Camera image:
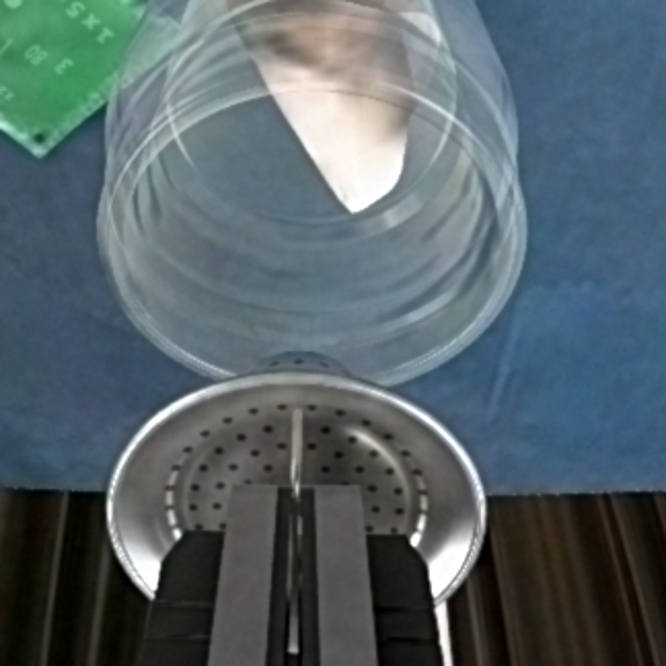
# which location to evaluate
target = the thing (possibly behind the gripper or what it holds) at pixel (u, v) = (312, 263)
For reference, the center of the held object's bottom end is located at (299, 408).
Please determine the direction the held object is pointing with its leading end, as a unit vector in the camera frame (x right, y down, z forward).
[0.01, -0.52, 0.85]
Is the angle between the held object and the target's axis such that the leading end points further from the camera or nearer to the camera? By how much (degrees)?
further, 17°
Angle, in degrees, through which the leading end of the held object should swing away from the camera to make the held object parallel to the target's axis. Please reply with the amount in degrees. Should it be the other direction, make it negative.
-17
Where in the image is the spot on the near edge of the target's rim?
(314, 92)
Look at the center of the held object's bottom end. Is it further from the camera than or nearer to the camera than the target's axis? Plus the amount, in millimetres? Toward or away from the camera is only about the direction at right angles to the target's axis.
further, 26 mm
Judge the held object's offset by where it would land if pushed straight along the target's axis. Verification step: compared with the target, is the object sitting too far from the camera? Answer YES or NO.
YES
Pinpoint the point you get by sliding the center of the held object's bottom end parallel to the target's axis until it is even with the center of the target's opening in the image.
(299, 393)
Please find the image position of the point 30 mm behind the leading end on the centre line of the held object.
(294, 552)
